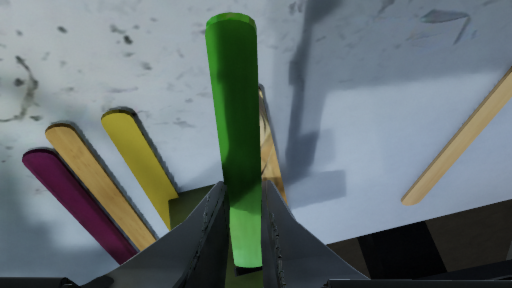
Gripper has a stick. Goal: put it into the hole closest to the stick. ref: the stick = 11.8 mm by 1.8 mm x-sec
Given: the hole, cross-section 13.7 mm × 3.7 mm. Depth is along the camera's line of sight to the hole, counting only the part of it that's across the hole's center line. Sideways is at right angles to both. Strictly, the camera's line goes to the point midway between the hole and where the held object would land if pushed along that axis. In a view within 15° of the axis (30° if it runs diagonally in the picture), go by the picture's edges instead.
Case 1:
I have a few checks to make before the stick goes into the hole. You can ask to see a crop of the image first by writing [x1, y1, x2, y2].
[180, 188, 280, 288]
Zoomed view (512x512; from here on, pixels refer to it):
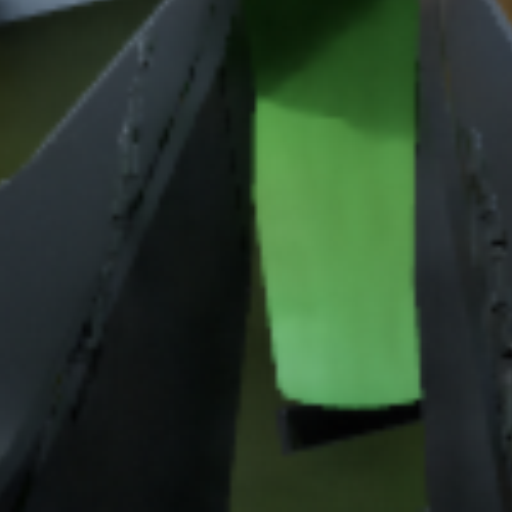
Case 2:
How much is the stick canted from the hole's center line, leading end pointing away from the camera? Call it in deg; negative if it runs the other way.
+7
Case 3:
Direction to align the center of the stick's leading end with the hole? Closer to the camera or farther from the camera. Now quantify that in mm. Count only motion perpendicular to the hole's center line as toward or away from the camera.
Farther, 0.2 mm
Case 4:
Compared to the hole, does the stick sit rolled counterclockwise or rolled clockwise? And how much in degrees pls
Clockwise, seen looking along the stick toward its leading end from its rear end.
Clockwise, 11°
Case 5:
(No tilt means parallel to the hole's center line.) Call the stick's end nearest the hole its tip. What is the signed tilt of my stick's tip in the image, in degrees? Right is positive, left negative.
-6°
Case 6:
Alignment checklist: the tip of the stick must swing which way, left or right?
right
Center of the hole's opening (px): (370, 410)
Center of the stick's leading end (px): (356, 396)
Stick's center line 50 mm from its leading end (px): (336, 130)
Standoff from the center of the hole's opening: 3.8 mm
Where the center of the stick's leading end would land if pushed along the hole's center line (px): (364, 414)
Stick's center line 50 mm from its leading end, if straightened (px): (220, 85)
